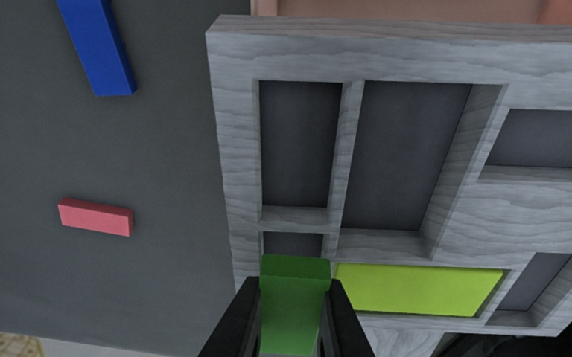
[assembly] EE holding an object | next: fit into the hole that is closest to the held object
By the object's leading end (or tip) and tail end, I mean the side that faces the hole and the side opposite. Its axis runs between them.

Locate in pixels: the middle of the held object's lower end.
(289, 298)
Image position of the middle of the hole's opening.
(291, 277)
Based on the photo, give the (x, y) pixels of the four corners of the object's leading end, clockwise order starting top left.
(261, 252), (330, 257), (311, 335), (257, 331)
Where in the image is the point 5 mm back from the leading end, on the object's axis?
(289, 313)
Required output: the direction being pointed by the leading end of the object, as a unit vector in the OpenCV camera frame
[0.03, -0.61, 0.79]
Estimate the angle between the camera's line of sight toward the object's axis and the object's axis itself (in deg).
57.5
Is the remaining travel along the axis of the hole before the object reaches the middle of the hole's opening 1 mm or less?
No
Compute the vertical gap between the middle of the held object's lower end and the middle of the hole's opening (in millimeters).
13
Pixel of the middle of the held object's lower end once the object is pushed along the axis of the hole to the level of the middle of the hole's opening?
(290, 265)
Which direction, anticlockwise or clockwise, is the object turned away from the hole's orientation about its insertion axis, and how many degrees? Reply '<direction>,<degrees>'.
clockwise,2.9
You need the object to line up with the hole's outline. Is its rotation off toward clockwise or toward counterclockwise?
It's off toward clockwise.
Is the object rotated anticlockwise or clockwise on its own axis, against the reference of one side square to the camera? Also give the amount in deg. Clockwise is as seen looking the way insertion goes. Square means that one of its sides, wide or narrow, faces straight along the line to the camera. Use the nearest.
4.0° clockwise
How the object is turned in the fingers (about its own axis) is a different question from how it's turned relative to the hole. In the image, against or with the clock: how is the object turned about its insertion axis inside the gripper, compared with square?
with the clock
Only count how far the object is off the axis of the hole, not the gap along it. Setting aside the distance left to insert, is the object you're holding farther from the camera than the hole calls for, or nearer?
Nearer
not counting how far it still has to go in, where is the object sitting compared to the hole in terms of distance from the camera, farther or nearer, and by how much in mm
nearer, 7 mm
